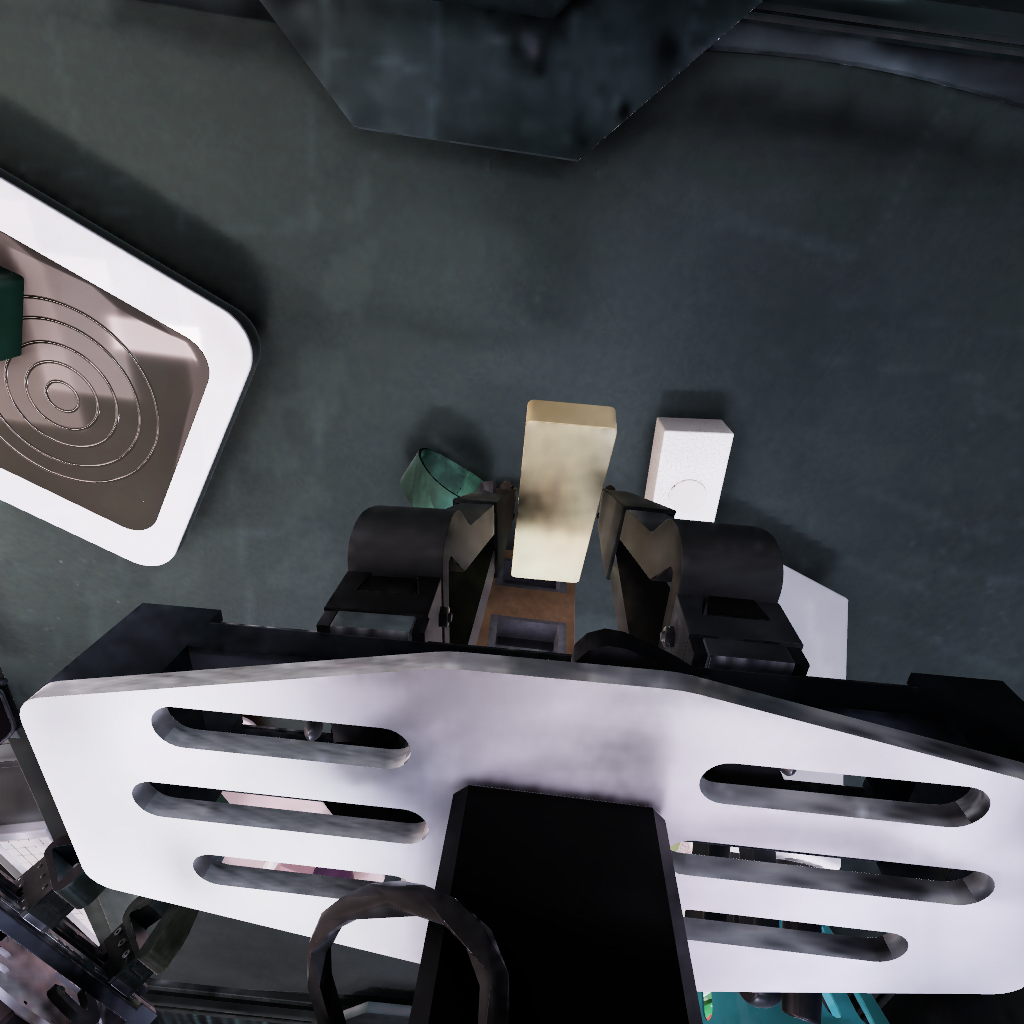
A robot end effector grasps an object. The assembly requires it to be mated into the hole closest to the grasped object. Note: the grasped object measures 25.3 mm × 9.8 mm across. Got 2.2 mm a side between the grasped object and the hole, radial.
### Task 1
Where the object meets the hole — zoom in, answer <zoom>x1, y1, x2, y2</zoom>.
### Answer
<zoom>340, 350, 750, 760</zoom>
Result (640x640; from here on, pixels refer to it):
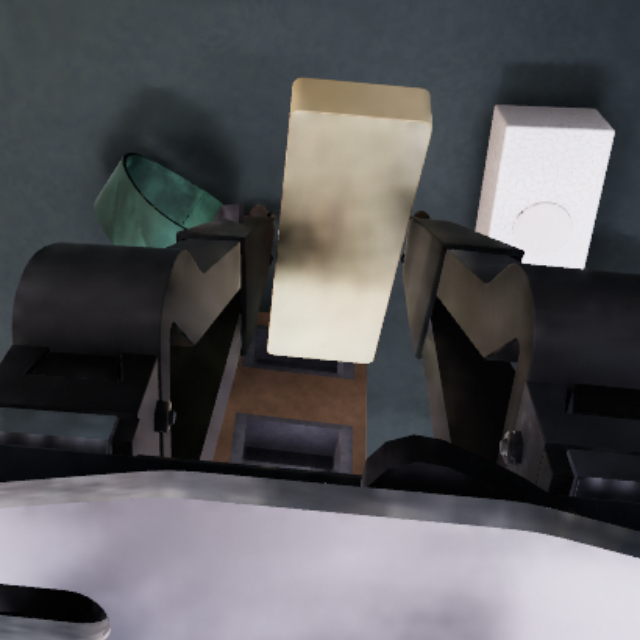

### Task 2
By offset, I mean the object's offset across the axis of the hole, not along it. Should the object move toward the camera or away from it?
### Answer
away

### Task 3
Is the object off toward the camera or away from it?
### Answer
toward

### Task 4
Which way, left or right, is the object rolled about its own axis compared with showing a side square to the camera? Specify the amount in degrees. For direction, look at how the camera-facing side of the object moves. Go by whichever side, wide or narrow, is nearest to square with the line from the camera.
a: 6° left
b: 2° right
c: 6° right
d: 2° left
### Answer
c
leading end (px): [320, 343]
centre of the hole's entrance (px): [292, 444]
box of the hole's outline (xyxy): [242, 418, 341, 470]
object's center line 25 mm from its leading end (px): [331, 277]
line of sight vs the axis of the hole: 30°
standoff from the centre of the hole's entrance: 68 mm
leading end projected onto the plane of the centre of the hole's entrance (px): [291, 474]
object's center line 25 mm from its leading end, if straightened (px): [334, 277]
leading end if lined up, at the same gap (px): [320, 310]
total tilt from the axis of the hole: 1°
